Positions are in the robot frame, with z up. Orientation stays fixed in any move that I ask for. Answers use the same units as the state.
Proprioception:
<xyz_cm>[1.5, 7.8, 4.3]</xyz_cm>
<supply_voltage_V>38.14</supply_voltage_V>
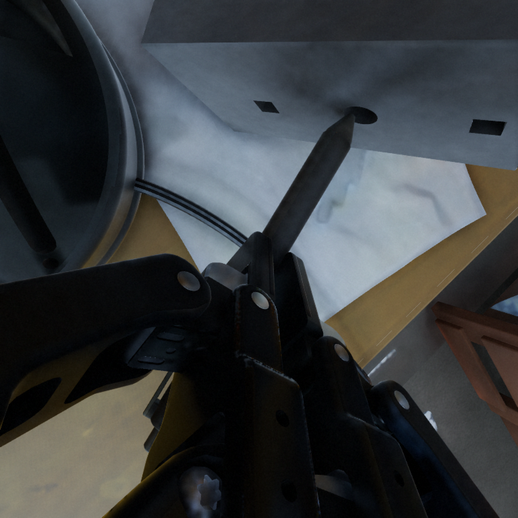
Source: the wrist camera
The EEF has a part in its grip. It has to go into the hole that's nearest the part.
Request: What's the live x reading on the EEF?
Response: 1.5 cm
